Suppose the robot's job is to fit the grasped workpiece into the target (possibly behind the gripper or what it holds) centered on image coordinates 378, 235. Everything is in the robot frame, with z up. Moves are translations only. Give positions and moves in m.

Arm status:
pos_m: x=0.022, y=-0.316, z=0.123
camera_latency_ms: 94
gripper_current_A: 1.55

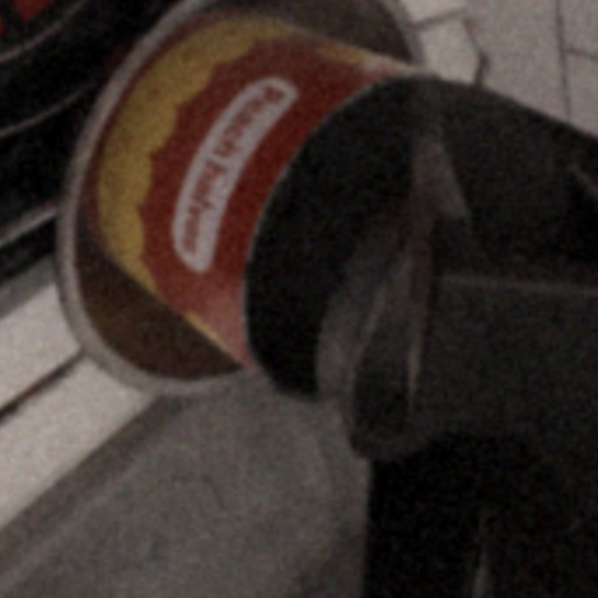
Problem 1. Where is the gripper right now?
x=0.022, y=-0.316, z=0.123
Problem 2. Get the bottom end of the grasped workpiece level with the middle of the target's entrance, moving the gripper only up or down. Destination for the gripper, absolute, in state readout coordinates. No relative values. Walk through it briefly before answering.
Now at x=0.022, y=-0.316, z=0.123
Move by x=0.000, y=0.000, z=-0.011
x: 0.022 + 0.000 = 0.022
y: -0.316 + 0.000 = -0.316
z: 0.123 - 0.011 = 0.112
Answer: x=0.022, y=-0.316, z=0.112
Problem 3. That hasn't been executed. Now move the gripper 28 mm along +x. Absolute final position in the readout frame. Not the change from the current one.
x=0.050, y=-0.316, z=0.123
